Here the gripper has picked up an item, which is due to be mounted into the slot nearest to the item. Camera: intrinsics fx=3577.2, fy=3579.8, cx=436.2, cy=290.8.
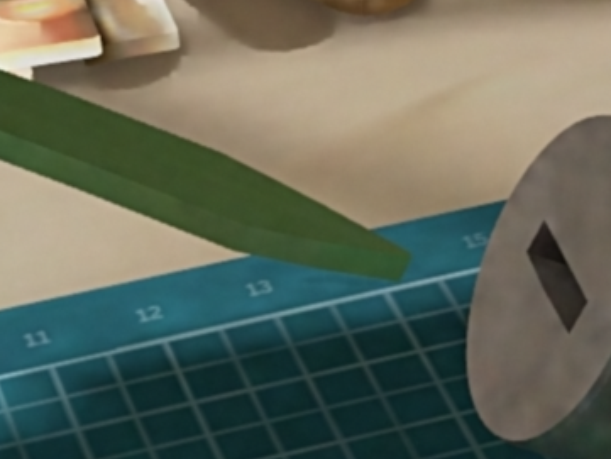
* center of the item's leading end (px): [405, 267]
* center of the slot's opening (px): [555, 276]
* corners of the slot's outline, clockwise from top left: [544, 218], [588, 301], [567, 336], [525, 252]
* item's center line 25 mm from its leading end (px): [91, 150]
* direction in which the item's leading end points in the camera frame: [0.85, 0.31, 0.42]
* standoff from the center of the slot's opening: 7 mm
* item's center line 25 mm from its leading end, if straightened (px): [89, 161]
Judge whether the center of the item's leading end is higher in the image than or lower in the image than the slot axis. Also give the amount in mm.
lower, 3 mm
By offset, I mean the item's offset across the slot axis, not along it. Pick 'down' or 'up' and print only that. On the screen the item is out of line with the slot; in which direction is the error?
down
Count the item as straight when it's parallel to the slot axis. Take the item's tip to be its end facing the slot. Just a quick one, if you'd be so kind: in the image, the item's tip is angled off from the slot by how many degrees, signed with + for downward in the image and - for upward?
+1.6°
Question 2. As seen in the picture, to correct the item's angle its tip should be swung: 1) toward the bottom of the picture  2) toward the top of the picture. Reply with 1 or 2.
2
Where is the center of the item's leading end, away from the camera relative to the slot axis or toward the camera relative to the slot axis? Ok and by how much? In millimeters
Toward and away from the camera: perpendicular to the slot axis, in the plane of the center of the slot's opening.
away, 8 mm
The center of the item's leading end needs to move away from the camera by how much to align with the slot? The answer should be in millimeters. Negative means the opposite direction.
-8
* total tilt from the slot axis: 1.8 degrees
